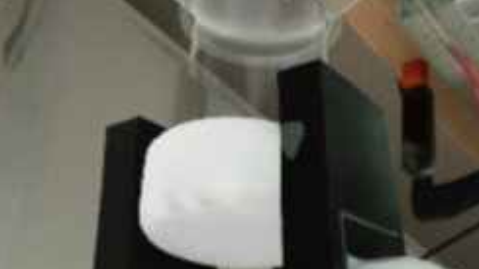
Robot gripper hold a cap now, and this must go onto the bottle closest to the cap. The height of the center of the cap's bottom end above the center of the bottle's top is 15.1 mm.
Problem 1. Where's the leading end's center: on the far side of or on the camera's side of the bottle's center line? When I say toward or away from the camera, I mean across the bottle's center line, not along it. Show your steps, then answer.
Leading end at [240, 163], bottle at [258, 72]
Gap along the axis ≈ 15.1 mm
Pushed straight on, it lands at [246, 78]
Its miss has a component of 6.1 px away from the camera
Scale that way ≈ 3.26 px/mm
Offset = 6.1 / 3.26 = 1.9 mm
So: Far side
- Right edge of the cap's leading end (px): [334, 169]
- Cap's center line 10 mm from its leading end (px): [236, 227]
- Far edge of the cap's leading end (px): [239, 202]
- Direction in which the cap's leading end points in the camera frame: [0.05, -0.77, 0.63]
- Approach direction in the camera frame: [0.04, -0.79, 0.61]
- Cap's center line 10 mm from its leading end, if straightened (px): [236, 227]
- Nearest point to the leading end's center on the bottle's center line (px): [254, 158]
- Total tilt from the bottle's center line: 1°
